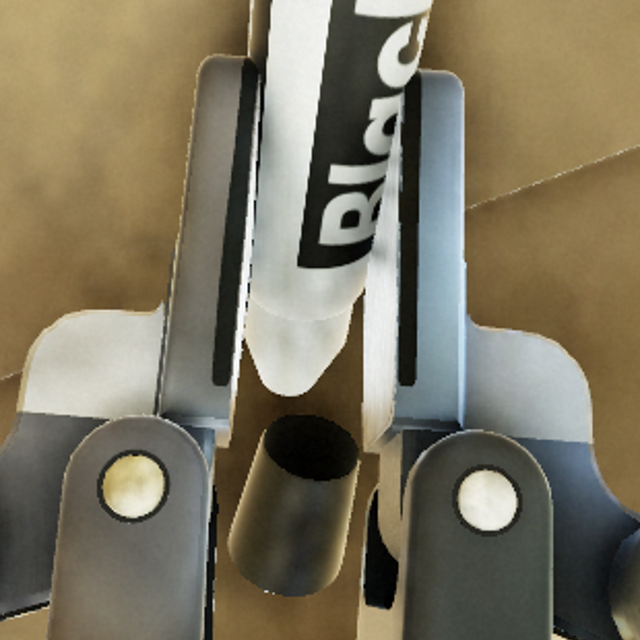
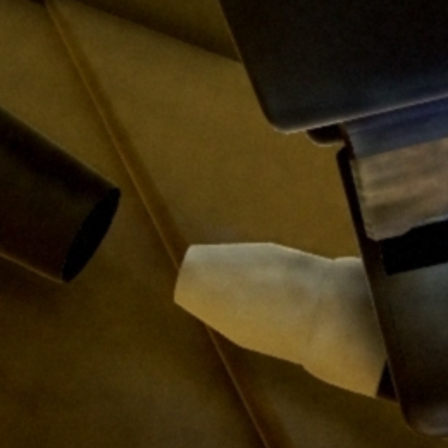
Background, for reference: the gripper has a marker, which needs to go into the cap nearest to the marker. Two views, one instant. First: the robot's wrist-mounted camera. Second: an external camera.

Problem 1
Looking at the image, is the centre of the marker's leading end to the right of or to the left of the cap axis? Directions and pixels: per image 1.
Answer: left
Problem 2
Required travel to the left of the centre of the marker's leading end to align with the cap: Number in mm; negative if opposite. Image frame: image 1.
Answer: -5.8
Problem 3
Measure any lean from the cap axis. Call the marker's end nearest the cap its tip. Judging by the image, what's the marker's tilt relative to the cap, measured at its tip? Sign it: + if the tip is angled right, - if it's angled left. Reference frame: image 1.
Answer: 3°
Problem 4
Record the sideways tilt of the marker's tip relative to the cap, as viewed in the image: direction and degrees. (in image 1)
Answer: Right, 3°
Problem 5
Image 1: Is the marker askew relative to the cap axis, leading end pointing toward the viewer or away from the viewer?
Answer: away
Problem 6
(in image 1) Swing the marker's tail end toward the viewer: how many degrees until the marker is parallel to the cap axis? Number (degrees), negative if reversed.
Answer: -13
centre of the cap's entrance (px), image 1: [310, 447]
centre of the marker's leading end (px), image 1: [287, 373]
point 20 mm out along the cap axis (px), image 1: [338, 339]
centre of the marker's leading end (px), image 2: [183, 273]
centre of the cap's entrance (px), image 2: [89, 234]
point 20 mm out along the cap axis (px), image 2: [218, 309]
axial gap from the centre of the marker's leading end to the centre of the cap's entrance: 12.7 mm
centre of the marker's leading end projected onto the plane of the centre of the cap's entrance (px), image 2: [103, 228]
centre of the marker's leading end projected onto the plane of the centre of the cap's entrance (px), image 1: [273, 440]
